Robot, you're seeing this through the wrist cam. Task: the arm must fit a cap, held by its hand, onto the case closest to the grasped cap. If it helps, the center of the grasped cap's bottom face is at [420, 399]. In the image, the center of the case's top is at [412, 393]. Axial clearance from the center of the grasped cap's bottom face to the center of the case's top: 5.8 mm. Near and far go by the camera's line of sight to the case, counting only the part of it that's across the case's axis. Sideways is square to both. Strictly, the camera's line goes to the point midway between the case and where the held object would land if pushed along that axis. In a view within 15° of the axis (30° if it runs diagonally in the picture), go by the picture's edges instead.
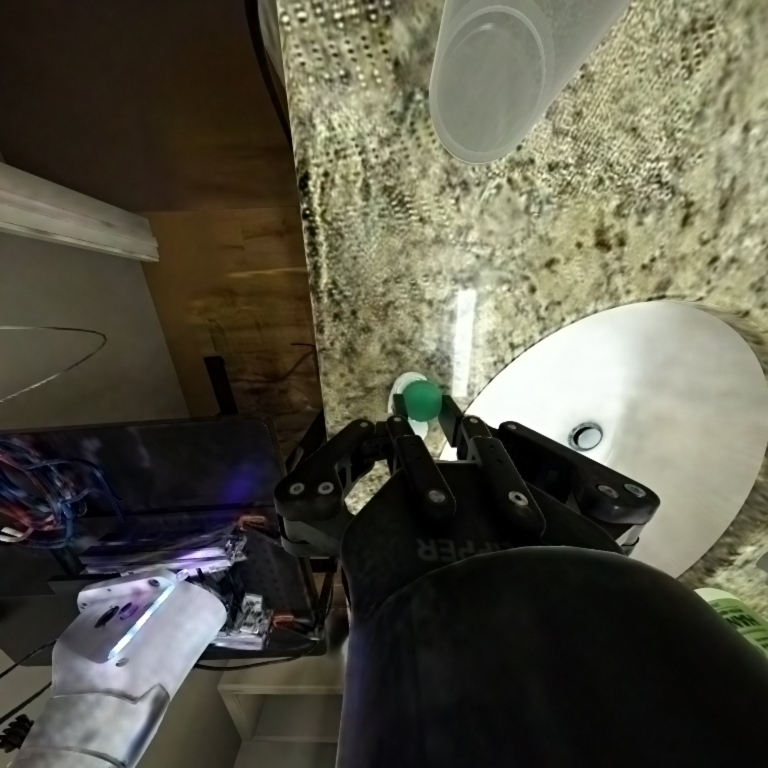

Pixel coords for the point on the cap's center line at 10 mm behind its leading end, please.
[422, 403]

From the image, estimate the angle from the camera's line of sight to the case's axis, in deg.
21

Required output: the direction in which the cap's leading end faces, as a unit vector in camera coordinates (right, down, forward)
[0.04, -0.21, 0.98]

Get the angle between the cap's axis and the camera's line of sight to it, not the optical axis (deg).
17

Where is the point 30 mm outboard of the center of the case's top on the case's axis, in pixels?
[417, 408]

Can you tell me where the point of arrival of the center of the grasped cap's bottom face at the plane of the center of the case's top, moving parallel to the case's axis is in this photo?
[419, 397]

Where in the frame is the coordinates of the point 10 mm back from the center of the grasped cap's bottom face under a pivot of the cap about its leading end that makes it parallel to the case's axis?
[422, 405]

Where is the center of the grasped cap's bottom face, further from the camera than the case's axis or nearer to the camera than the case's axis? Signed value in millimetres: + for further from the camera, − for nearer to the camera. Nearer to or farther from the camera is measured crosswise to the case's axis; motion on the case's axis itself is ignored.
5.2

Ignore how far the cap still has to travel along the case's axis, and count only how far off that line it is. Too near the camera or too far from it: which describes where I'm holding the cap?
Too far from it.

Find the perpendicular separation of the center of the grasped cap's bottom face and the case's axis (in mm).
6.7

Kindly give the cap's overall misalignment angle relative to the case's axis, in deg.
6
